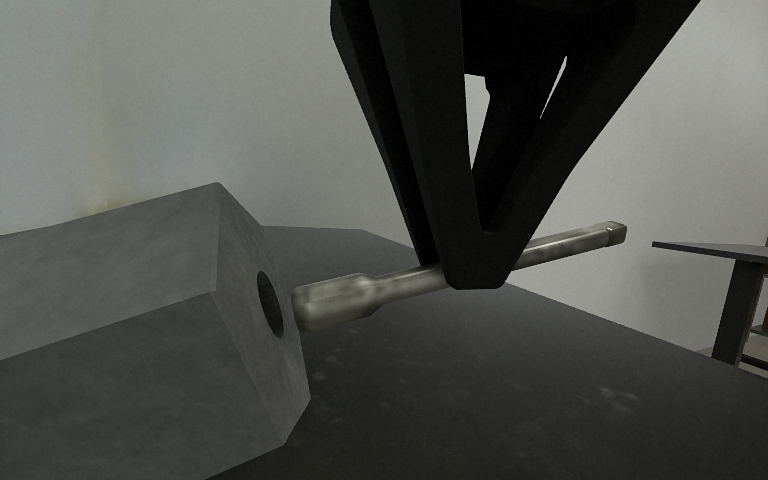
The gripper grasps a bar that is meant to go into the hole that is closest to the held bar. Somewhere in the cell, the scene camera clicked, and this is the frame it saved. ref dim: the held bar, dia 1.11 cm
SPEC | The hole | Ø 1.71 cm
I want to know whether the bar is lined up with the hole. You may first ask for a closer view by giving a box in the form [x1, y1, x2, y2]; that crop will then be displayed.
[230, 210, 470, 450]
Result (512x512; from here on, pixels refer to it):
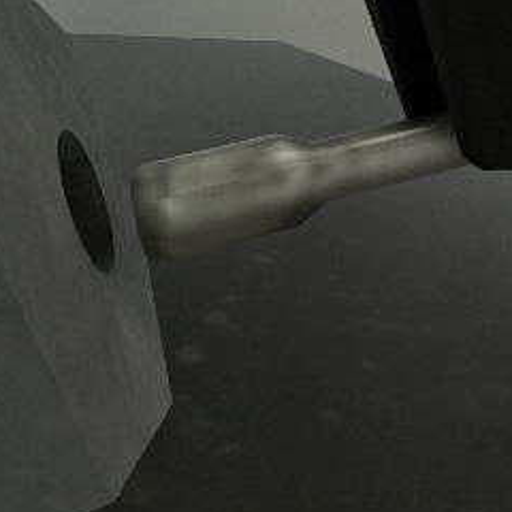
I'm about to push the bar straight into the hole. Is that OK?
Not yet. Tilt the bar's rear end 5.9 degrees toward the top of the picture and 2.1 degrees toward the viewer, pivoting on its leading end. Shift the bar 3.6 mm toward the top of the picture. Then guide it straight in.
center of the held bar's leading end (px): [138, 216]
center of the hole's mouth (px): [87, 200]
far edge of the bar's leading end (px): [144, 213]
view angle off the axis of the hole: 77.1 degrees
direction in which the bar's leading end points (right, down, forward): [-0.96, 0.20, -0.20]
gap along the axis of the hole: 5.0 mm
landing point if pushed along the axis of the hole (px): [94, 232]
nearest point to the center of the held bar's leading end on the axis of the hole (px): [131, 185]
